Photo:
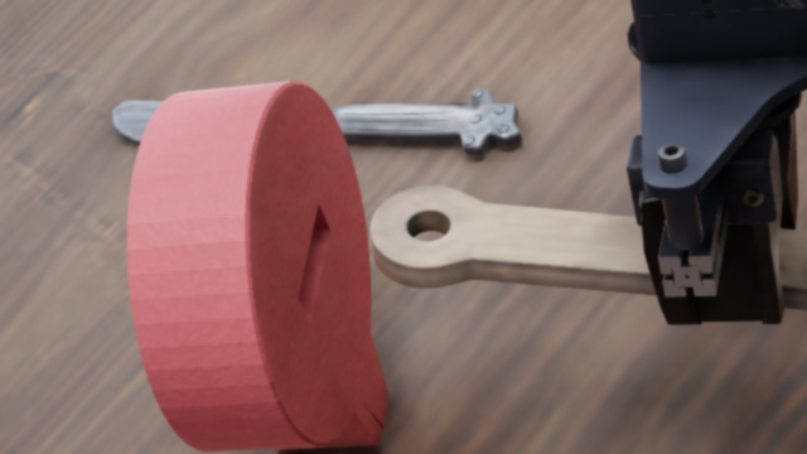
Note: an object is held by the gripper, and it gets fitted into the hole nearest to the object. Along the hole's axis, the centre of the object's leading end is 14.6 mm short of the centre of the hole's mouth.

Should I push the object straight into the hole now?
Not yet. Tilt the object's back end 9° toward the top of the picture and 6° toward the viewer, pivoting on its leading end. Roll it 4° anticlockwise, as seen from its back end. Shift the object 6 mm toward the bottom of the picture and 3 mm away from the viewer. Then slide it straight in.

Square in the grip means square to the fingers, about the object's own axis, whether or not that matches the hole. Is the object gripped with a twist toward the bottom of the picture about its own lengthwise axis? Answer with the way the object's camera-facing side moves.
Yes

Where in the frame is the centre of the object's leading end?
(372, 231)

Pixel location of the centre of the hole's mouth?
(314, 262)

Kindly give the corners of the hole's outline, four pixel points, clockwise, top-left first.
(318, 203), (330, 229), (310, 323), (298, 297)

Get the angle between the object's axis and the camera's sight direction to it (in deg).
78

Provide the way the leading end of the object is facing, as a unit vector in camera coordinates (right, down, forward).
[-0.98, -0.09, 0.19]

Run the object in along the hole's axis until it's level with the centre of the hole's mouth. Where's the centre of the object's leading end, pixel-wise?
(308, 236)

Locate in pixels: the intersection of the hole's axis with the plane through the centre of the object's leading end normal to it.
(377, 258)
